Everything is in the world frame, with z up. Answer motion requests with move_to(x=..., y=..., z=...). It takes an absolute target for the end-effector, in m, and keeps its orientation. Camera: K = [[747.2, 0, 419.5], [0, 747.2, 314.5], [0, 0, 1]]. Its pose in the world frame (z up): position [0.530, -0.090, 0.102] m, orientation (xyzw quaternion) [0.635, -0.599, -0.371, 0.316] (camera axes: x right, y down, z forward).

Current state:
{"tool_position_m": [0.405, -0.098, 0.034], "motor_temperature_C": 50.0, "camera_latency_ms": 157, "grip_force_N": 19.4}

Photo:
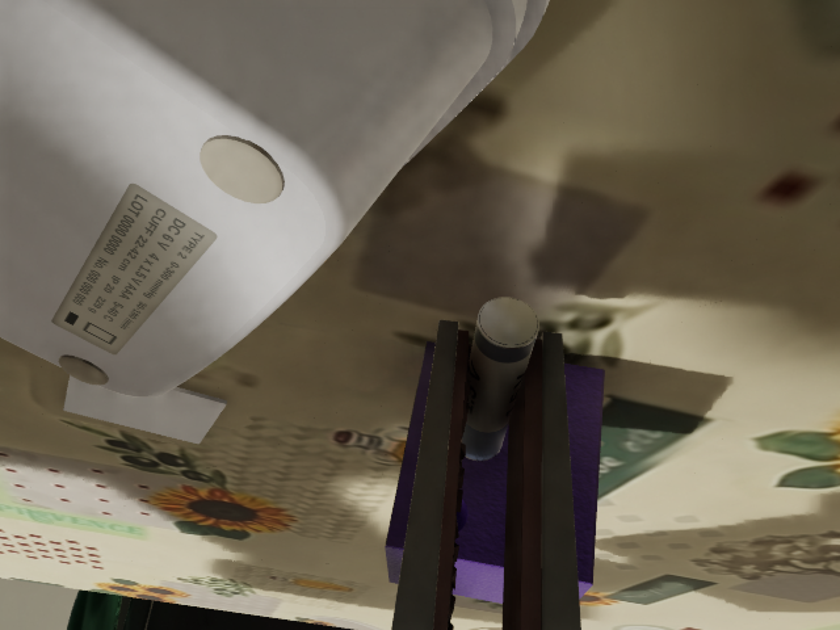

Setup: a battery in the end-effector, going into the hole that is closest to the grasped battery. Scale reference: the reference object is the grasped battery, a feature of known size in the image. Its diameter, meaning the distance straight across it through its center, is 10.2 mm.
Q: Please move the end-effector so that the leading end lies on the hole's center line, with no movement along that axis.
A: move_to(x=0.405, y=-0.093, z=0.040)
